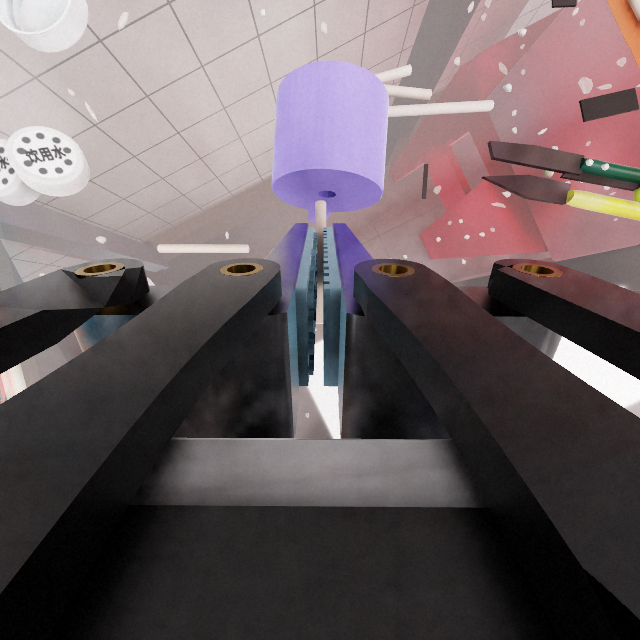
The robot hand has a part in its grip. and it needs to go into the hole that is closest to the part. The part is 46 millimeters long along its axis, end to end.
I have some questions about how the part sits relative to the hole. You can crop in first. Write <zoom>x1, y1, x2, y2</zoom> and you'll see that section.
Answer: <zoom>270, 170, 410, 310</zoom>
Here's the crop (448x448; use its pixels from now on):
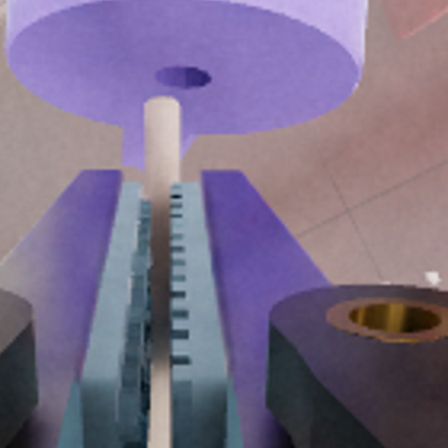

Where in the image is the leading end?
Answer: (162, 101)

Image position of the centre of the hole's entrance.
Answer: (182, 77)

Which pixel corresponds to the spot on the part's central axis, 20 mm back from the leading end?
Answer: (161, 271)

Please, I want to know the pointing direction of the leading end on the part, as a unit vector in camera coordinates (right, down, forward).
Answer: [0.00, -1.00, 0.01]

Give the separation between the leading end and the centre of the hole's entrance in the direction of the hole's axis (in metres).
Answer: 0.0041

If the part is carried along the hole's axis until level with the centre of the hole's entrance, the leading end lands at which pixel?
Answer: (164, 65)

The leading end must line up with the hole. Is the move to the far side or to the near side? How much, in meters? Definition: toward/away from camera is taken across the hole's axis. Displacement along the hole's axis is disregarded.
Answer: 0.0033 m to the far side

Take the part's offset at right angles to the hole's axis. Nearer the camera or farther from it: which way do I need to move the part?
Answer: Farther from it.

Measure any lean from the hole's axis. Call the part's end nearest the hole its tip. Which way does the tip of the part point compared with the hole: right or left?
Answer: Left

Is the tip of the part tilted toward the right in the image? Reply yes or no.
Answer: no
